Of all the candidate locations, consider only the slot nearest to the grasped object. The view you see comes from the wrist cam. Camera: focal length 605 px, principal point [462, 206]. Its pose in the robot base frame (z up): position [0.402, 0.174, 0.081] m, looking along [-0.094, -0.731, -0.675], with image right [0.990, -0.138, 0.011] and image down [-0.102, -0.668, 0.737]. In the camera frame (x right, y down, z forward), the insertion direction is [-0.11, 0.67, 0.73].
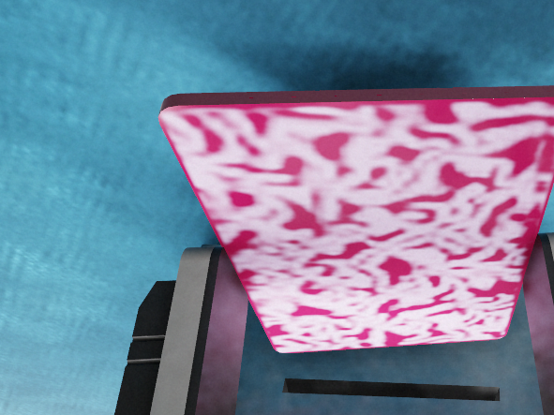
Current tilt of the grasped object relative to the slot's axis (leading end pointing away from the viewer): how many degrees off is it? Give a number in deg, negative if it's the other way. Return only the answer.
+8
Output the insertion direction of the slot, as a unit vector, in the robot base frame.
[-0.25, -0.97, 0.00]
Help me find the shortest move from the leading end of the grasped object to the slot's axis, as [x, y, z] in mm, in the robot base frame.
[0.8, -0.2, 2.8]
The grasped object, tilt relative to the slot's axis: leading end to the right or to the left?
Right
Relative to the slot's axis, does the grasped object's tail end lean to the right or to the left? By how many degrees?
Left, 3 deg
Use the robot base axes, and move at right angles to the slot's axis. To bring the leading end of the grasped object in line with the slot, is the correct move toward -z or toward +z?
+z
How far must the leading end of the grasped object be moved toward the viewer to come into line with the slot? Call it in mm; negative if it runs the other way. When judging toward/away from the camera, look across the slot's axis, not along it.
+2.9
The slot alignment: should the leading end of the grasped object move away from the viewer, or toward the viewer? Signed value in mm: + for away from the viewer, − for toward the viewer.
-2.9
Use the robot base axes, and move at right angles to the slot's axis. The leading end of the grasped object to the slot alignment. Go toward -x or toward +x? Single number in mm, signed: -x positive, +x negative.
-0.8
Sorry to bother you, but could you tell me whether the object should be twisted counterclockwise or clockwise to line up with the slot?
Clockwise
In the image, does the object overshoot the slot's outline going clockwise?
No.
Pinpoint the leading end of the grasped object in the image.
[392, 342]
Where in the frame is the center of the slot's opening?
[393, 389]
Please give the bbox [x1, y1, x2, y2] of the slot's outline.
[282, 378, 500, 401]
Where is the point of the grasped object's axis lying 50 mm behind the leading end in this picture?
[384, 240]
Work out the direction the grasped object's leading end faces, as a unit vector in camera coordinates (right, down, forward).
[-0.06, 0.57, 0.82]
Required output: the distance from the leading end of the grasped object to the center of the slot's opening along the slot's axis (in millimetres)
21.3 mm
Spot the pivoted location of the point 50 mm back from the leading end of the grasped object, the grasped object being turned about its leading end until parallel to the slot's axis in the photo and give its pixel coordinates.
[399, 213]
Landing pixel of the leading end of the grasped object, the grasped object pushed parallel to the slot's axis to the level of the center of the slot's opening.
[390, 380]
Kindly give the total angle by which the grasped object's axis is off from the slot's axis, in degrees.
8 deg
